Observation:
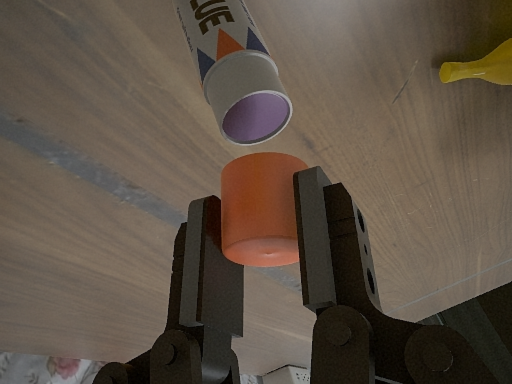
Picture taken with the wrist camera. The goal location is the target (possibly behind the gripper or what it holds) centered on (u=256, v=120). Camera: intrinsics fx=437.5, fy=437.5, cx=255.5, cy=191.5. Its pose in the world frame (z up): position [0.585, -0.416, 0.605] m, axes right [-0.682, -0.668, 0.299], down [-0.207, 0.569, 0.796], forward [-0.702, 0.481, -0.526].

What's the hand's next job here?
Swing the gripped component's tail end 16° to the right and 2° nearer to the camera, pivoting on its leading end. Shift the gripped component 0.0042 m to the right and 0.0022 m nearer to the camera. Then guide it straight on.

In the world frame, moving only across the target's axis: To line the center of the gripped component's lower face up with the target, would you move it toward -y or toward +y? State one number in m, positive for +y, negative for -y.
-0.0047

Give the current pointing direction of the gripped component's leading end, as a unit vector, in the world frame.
[-0.11, -0.26, -0.96]

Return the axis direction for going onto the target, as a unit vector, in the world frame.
[0.00, 0.00, -1.00]

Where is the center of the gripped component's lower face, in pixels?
[265, 175]

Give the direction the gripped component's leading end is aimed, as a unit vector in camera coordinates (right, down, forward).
[-0.03, -0.89, 0.46]

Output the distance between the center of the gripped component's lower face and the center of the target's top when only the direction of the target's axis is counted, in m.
0.0198 m

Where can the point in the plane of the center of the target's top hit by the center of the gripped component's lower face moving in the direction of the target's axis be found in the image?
[246, 129]
